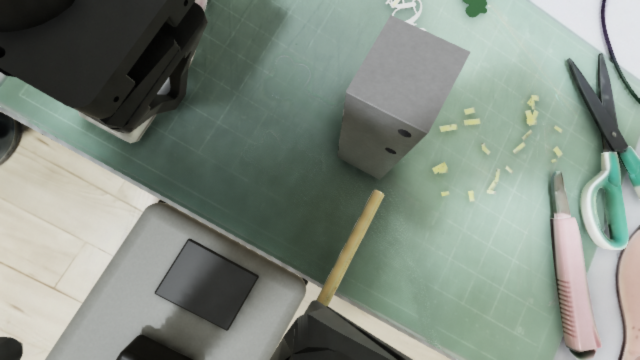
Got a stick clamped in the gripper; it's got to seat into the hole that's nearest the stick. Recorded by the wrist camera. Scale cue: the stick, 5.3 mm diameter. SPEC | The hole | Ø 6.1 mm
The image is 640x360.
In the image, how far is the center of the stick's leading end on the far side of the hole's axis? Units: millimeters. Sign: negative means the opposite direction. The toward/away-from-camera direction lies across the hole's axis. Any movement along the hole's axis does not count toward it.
8.4
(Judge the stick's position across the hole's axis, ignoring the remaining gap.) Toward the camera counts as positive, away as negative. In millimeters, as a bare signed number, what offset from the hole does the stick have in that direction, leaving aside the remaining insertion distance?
-8.4
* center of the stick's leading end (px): (379, 192)
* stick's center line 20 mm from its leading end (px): (358, 232)
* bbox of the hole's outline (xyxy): [397, 129, 411, 137]
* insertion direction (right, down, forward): [0.49, -0.86, 0.14]
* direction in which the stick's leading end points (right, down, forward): [0.48, -0.86, 0.17]
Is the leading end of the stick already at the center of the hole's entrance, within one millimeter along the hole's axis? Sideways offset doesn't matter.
no
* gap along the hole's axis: 26.0 mm
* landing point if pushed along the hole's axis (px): (405, 142)
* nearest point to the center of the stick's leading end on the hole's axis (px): (376, 185)
